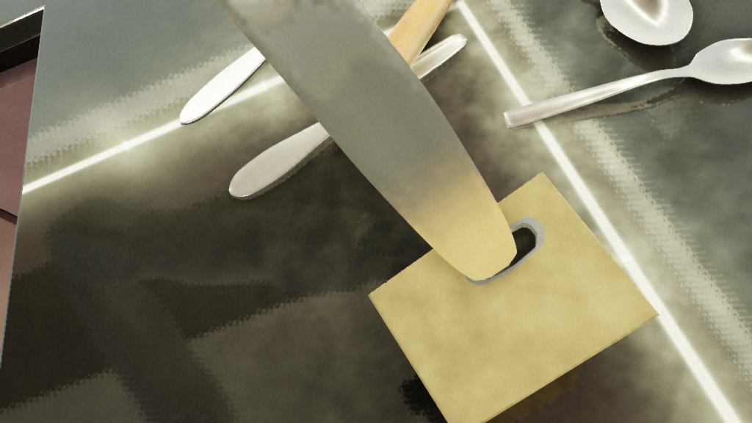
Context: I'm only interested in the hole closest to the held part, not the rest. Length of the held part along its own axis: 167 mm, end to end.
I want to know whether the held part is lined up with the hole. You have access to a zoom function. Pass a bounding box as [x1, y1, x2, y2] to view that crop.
[410, 190, 570, 350]
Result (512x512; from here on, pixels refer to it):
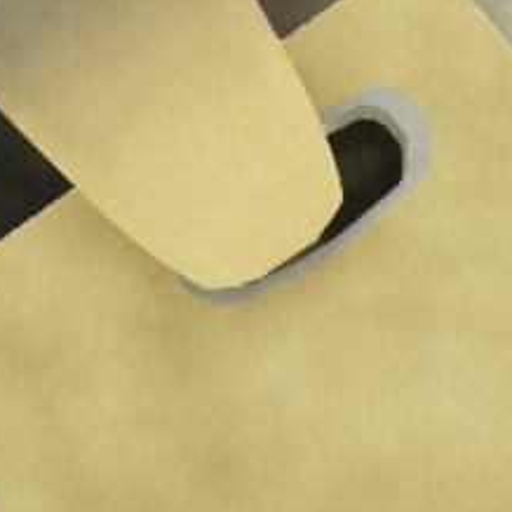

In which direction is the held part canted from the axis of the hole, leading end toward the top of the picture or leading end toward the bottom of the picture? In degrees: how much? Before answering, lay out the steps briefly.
Leading end at (284,254)
30 mm back along its center line: (187,149)
If it were straight, that would be at (259,250)
The difference has a component of 102.2 px toward the top of the picture
At about 18.84 px/mm, that's 102.2 / 18.84 = 5.4 mm
Its tail end leans asin(5.4 / 30) = 10° that way, so its leading end points toward the bottom of the picture
Answer: 10° down

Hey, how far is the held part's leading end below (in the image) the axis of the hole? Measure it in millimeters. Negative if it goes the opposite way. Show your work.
Leading end at (284,254), hole at (298,197)
Gap along the axis ≈ 5.2 mm
Pushed straight in, it lands at (286,254)
Its miss has a component of 57.4 px toward the bottom of the picture
Scale that way ≈ 13.4 px/mm
Offset = 57.4 / 13.4 = 4.3 mm
Answer: 4.3

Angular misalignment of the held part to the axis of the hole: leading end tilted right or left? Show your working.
Leading end at (284,254)
30 mm back along its center line: (187,149)
If it were straight, that would be at (259,250)
The difference has a component of 70.4 px left
At about 19.17 px/mm, that's 70.4 / 19.17 = 3.7 mm
Its tail end leans asin(3.7 / 30) = 7° that way, so its leading end points right
Answer: Right

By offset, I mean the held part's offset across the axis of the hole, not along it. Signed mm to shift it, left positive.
-0.9 mm

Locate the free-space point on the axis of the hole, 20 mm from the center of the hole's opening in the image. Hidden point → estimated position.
(287,183)

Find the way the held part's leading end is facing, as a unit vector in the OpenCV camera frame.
[0.40, 0.30, 0.87]
